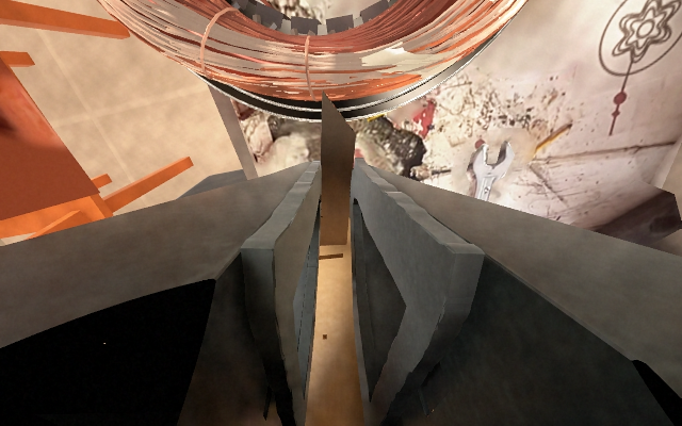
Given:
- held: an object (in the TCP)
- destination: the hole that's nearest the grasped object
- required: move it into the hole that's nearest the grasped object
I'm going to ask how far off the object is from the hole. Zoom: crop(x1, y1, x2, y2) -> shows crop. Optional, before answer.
crop(260, 140, 390, 270)
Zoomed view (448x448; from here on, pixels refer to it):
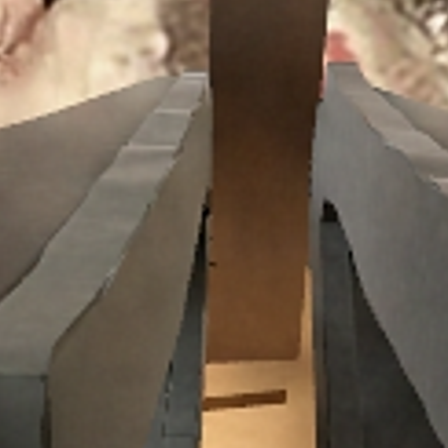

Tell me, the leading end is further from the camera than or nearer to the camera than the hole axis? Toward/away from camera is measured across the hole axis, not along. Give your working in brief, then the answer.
Leading end at (250, 358), hole at (234, 401)
Gap along the axis ≈ 4.0 mm
Pushed straight in, it lands at (256, 377)
Its miss has a component of 15.5 px further from the camera
Scale that way ≈ 6.3 px/mm
Offset = 15.5 / 6.3 = 2.5 mm
Answer: further

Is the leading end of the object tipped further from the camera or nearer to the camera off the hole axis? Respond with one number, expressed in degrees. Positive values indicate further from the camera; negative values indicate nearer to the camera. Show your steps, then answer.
Leading end at (250, 358)
30 mm back along its center line: (254, 186)
If it were straight, that would be at (193, 177)
The difference has a component of 21.8 px nearer to the camera
At about 6.35 px/mm, that's 21.8 / 6.35 = 3.4 mm
Its rear end leans asin(3.4 / 30) = 7° that way, so its leading end points further from the camera
Answer: +7

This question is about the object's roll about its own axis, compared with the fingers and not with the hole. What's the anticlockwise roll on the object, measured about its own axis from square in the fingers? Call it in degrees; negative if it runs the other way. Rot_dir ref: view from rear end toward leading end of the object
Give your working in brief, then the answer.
Across its leading end, its midline runs from (201, 360) to (298, 356)
Square in the fingers, that would run from (201, 358) to (298, 359)
So it's rolled about 3° anticlockwise
Answer: +3

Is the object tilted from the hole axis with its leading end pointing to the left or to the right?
left

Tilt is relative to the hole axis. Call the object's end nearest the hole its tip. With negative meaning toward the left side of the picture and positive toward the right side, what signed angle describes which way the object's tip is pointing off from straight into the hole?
-10°
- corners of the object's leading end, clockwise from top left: (201, 357), (298, 353), (299, 360), (201, 364)
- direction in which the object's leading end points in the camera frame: [-0.04, 0.66, 0.75]
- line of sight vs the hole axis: 37°
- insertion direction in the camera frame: [0.17, 0.70, 0.70]
